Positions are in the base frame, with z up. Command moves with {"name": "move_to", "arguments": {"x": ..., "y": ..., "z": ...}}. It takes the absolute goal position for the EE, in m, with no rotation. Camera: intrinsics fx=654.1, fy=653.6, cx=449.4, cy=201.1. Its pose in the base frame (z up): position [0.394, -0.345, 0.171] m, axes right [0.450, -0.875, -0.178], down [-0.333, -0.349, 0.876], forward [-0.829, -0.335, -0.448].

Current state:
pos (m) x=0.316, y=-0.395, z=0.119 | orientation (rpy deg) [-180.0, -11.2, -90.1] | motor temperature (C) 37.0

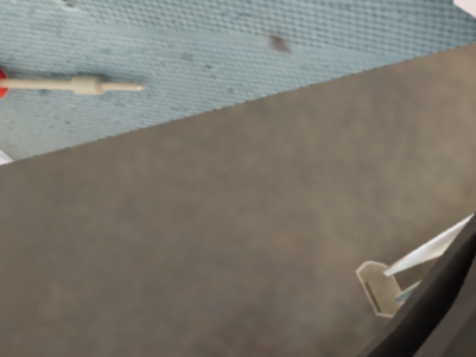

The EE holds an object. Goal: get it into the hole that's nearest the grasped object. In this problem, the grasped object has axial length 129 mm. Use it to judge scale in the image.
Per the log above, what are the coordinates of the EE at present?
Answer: x=0.316, y=-0.395, z=0.119

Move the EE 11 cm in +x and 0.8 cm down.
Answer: {"name": "move_to", "arguments": {"x": 0.426, "y": -0.395, "z": 0.111}}

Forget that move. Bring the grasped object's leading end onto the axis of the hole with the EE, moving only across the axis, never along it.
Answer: {"name": "move_to", "arguments": {"x": 0.316, "y": -0.395, "z": 0.119}}
